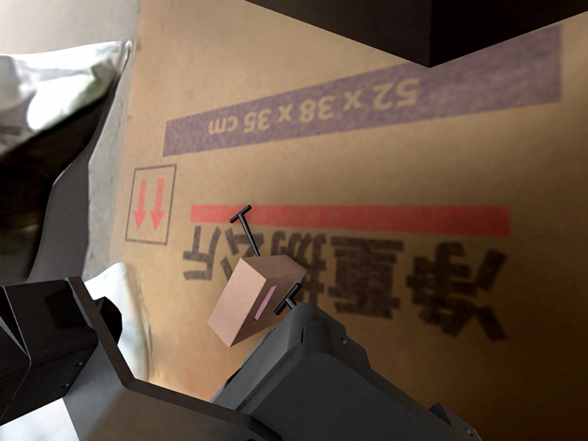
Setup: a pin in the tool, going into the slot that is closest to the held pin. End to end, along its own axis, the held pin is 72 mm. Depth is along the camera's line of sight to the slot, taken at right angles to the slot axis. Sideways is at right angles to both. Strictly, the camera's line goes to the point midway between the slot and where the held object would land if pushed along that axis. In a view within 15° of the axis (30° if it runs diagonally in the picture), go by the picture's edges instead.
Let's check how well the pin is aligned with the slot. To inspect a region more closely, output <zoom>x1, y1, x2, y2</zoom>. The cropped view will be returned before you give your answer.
<zoom>220, 250, 340, 370</zoom>
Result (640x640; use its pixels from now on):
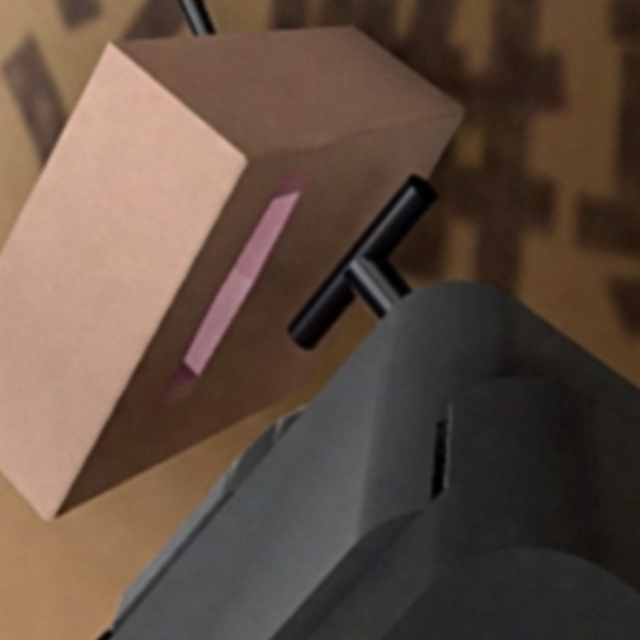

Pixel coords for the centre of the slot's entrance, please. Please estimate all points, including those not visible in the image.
[235, 290]

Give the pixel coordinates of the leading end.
[350, 249]

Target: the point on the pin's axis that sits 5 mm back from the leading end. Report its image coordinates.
[373, 278]

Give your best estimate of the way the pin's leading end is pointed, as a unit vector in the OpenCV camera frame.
[-0.63, -0.61, 0.48]

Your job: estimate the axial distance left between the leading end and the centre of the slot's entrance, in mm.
7.9 mm

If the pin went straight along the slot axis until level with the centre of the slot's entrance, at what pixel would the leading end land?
[307, 213]

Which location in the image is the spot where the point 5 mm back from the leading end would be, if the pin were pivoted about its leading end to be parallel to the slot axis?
[378, 273]

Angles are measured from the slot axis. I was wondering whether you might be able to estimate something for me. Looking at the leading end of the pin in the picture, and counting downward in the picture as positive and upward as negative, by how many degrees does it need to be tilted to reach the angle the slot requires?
+10°

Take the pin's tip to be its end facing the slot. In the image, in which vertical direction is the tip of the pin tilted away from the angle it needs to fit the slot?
Up

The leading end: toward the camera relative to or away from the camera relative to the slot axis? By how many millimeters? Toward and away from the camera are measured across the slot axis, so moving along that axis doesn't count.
Away, 3.1 mm

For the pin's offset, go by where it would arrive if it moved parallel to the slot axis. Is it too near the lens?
No
